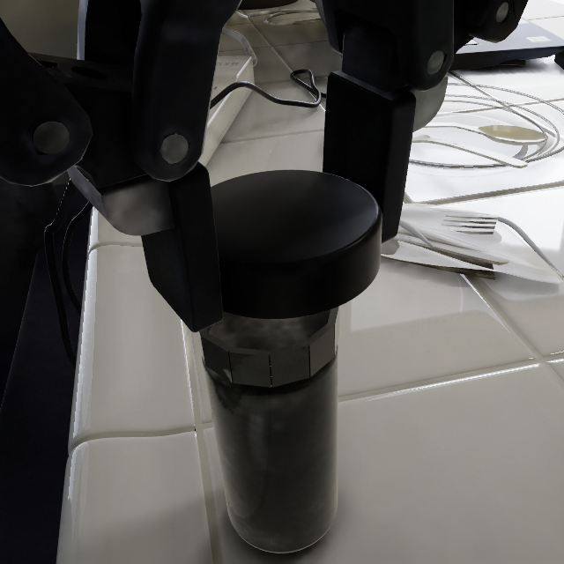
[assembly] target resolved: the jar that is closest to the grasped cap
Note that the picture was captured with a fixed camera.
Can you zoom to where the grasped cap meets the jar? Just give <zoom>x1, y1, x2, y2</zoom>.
<zoom>130, 150, 480, 500</zoom>
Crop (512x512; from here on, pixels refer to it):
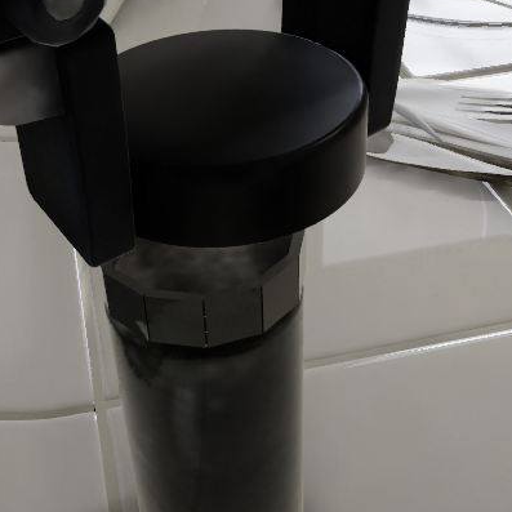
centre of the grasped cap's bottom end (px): (222, 161)
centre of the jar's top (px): (198, 229)
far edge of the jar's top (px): (195, 170)
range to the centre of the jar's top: 16.1 cm
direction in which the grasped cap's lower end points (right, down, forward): [0.07, 0.82, 0.57]
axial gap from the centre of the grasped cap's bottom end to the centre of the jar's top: 22 mm
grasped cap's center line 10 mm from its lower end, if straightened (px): (218, 106)
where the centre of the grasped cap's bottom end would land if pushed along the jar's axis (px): (228, 268)
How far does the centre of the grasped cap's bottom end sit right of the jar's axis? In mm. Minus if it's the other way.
5
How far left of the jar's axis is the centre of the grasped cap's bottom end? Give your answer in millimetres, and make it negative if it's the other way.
-5
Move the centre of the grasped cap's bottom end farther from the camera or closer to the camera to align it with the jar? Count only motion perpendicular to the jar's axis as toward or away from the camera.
farther
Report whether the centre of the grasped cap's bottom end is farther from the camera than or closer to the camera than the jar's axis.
closer
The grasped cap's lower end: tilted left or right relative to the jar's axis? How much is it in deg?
1° right
